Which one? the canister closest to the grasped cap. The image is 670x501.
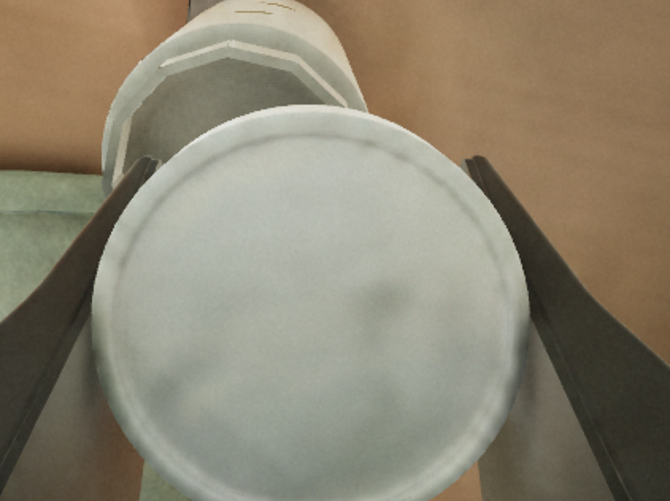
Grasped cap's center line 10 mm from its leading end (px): [307, 327]
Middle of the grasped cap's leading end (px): [307, 301]
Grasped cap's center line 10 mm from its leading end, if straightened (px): [308, 337]
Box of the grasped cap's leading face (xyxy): [115, 105, 505, 482]
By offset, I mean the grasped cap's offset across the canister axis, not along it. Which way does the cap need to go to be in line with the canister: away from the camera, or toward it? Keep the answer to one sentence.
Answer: It needs to go toward the camera.
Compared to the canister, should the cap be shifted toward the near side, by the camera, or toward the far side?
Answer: Toward the near side, 4.4 mm.
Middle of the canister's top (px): [233, 180]
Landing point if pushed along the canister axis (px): [306, 221]
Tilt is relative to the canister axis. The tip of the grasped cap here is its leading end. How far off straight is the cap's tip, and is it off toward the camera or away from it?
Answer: 6°, away from the camera
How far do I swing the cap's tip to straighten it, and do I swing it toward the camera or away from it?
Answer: 6°, toward the camera
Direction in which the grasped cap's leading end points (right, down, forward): [0.05, -0.19, 0.98]
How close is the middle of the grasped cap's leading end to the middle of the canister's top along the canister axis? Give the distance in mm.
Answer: Can't tell exactly from nearly end-on: about 26 to 40 mm. A look from the side would settle it.
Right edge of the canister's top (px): [364, 196]
